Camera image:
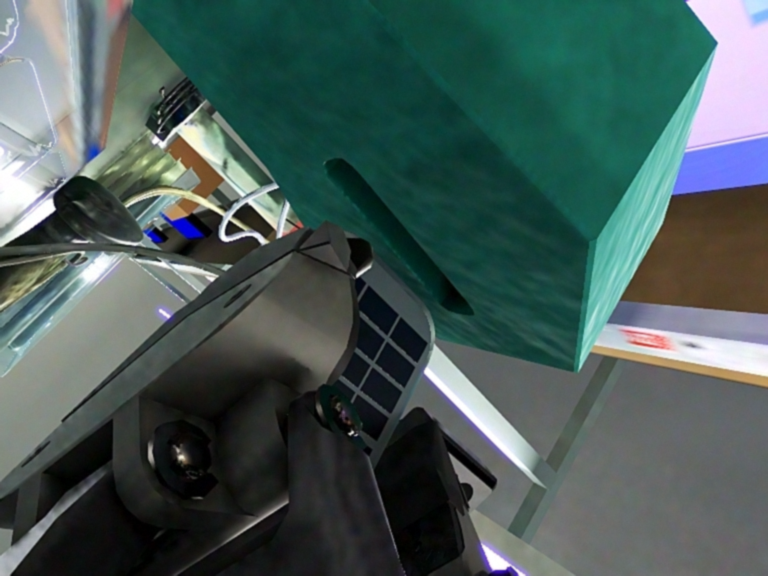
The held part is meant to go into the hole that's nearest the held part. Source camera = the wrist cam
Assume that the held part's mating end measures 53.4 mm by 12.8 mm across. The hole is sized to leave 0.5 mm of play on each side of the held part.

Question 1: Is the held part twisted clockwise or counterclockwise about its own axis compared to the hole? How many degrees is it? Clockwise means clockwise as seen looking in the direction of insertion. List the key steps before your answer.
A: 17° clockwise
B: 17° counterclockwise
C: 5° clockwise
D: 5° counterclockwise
Across its leading end, its midline runs from (341, 226) to (424, 312)
Matched to the hole, that would run from (337, 226) to (427, 312)
So it's rolled about 5° clockwise
Final answer: C
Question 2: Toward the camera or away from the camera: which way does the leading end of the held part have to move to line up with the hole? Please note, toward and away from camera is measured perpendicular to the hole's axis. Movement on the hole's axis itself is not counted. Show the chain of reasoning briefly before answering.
Leading end at (385, 272), hole at (402, 245)
Gap along the axis ≈ 1.6 mm
Pushed straight in, it lands at (389, 268)
Its miss has a component of 26.3 px away from the camera
Scale that way ≈ 1.4 px/mm
Offset = 26.3 / 1.4 = 18.8 mm
Final answer: Toward
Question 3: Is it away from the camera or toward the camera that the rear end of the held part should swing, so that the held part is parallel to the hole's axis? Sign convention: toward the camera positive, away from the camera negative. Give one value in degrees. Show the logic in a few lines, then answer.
If it were straight, the held part would be seen about 70° from end-on
It's seen about 66° from end-on
Its rear end leans 70 - 66 = 4° toward the camera, so its leading end points away from the camera
Final answer: -4
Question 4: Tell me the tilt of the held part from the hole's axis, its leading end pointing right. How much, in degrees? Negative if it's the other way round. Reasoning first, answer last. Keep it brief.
Leading end at (385, 272)
50 mm back along its center line: (289, 433)
If it were straight, that would be at (270, 420)
The difference has a component of 22.7 px right
At about 4.04 px/mm, that's 22.7 / 4.04 = 5.6 mm
Its rear end leans asin(5.6 / 50) = 6° that way, so its leading end points left
Final answer: -6
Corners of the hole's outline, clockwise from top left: (316, 164), (343, 154), (480, 317), (446, 311)
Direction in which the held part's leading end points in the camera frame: [0.47, -0.80, 0.37]
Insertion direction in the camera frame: [0.58, -0.75, 0.31]
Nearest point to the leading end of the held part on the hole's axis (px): (398, 249)
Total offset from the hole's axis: 18.8 mm
